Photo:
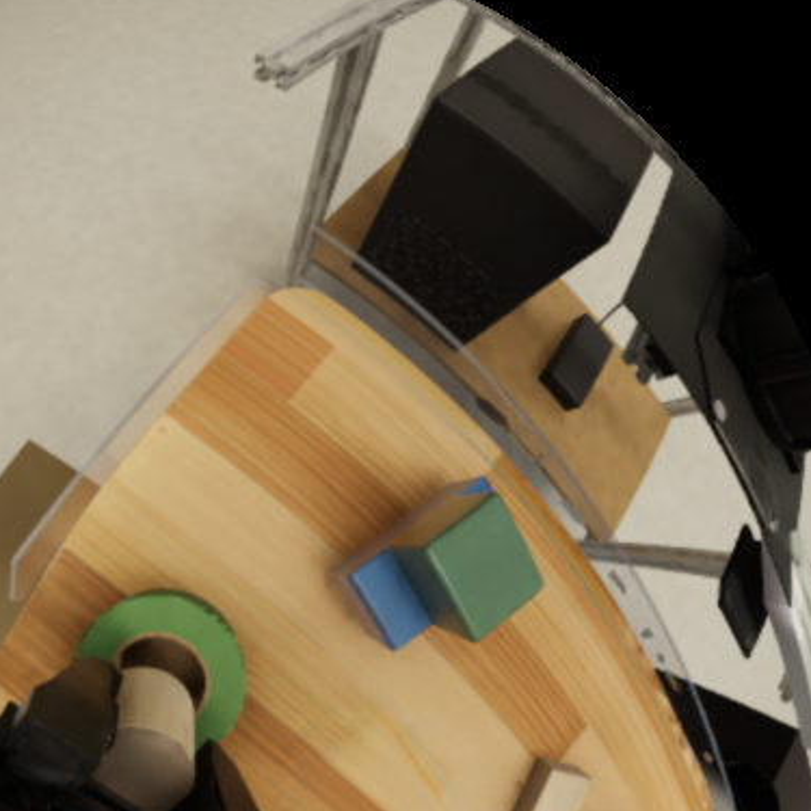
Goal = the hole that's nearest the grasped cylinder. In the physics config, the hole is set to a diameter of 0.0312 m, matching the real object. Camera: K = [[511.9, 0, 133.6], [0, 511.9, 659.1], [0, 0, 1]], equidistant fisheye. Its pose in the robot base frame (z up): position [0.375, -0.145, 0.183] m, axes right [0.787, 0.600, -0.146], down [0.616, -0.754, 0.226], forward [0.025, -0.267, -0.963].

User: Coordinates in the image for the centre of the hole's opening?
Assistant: (157, 683)
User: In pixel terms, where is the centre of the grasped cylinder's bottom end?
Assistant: (143, 711)
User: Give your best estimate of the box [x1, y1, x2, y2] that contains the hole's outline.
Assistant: [110, 636, 205, 728]
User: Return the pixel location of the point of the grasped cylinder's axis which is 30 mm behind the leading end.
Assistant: (134, 775)
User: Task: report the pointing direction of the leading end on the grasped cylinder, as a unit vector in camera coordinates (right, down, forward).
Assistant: [0.08, -0.44, 0.90]
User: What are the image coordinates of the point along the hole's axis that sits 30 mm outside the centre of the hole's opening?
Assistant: (146, 713)
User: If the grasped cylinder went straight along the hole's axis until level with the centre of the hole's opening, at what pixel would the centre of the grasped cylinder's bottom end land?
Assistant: (150, 693)
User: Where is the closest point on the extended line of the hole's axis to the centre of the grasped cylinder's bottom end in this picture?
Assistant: (151, 700)
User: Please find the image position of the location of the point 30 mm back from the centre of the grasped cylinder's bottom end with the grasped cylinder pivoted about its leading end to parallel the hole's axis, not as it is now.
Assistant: (127, 751)
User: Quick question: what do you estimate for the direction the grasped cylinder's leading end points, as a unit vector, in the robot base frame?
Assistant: [-0.18, 0.14, -0.97]
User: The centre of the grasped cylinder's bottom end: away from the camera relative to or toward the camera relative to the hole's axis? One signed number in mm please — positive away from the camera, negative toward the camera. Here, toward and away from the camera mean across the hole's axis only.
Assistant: 4.0
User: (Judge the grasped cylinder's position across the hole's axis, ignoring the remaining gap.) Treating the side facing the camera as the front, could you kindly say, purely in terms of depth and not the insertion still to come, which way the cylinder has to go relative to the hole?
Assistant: Toward the front
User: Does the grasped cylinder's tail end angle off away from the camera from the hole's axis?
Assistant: Yes
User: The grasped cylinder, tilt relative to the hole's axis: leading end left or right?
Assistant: Left
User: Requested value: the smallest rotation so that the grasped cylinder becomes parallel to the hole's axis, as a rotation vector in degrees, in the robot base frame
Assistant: [-8, -10, 0]
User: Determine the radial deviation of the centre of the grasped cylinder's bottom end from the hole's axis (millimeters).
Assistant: 4.1 mm
